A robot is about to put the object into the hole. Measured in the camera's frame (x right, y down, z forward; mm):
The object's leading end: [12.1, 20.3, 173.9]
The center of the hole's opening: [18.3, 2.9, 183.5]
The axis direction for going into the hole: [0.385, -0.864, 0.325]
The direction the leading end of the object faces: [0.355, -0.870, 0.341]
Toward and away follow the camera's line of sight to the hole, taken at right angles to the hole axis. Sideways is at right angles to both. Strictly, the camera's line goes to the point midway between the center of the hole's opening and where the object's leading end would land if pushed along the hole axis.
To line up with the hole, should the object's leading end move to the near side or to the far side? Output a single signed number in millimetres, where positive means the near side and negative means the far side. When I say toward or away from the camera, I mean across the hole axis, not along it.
-3.0
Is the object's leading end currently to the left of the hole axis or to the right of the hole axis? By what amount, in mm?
1.8 mm right
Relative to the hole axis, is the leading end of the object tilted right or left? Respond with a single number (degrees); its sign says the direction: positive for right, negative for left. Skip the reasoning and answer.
-1.8
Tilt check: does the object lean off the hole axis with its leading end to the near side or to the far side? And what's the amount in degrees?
0.8° to the far side
